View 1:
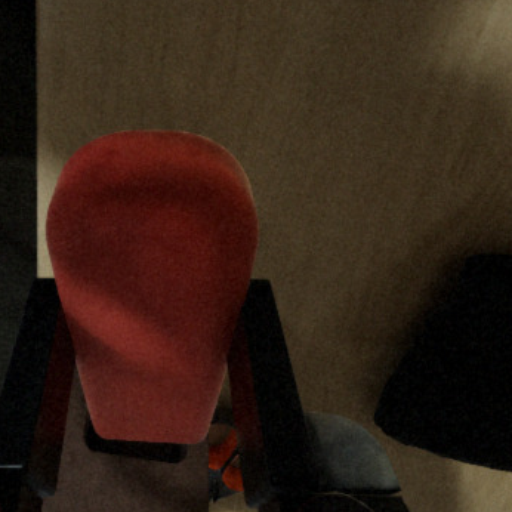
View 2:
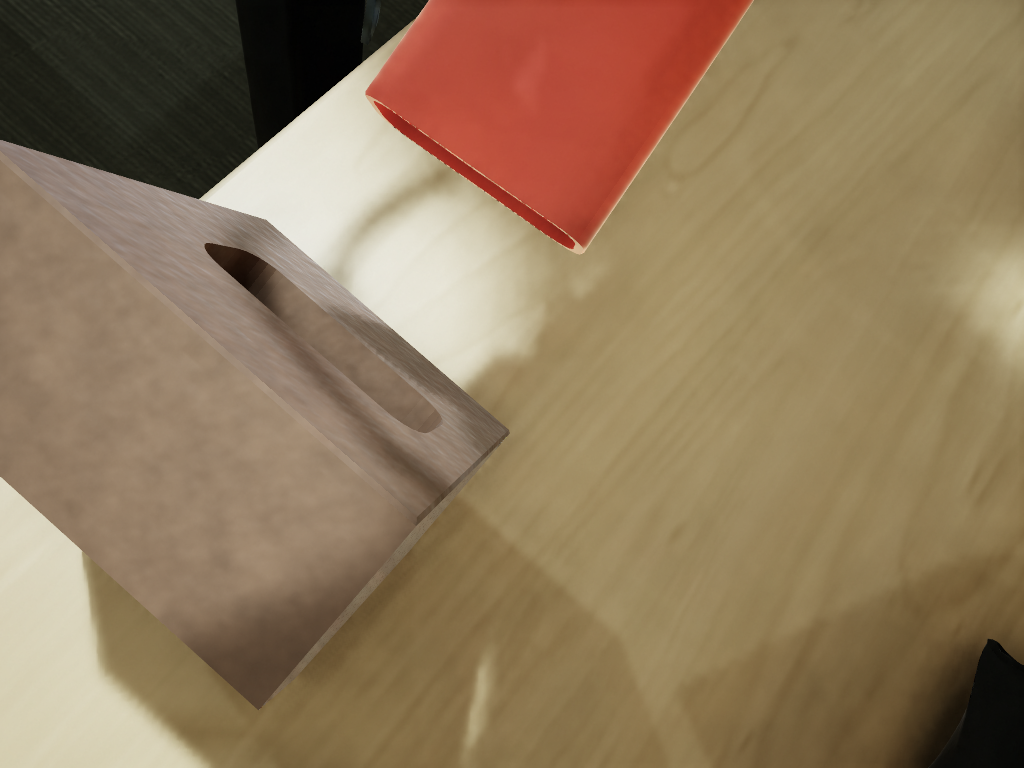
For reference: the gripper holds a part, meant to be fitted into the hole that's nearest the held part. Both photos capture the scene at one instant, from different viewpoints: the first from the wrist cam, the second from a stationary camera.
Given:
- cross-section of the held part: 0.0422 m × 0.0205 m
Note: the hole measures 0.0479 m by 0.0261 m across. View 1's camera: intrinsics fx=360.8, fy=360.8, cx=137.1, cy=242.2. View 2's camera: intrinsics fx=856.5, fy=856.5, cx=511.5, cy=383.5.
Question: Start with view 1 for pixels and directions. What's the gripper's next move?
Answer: Tilt the part's tail end 5 degrees to the right and 6 degrees toward the bottom of the picture, pivoting on its leading end. Roll it 4 degrees clockwise, as seen from its tail end. Move the part 2.7 mm to the left and 2.5 mm toward the top of the picture. Then push it straight in.
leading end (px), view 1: [150, 412]
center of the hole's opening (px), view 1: [137, 425]
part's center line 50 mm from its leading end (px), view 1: [150, 349]
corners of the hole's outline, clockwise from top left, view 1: [91, 388], [189, 402], [188, 465], [79, 449]
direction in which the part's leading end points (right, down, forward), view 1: [0.02, 0.69, 0.72]
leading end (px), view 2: [475, 179]
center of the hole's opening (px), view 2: [329, 336]
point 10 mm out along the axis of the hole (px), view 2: [366, 291]
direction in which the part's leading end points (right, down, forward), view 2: [-0.57, 0.82, 0.04]
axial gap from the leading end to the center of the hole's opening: 36.0 mm
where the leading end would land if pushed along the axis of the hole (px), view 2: [338, 348]
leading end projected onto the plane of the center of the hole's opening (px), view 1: [143, 431]

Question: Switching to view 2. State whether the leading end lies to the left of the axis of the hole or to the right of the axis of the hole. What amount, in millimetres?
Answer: right, 2.4 mm

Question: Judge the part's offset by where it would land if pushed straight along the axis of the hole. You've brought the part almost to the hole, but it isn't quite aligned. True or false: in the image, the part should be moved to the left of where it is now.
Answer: True
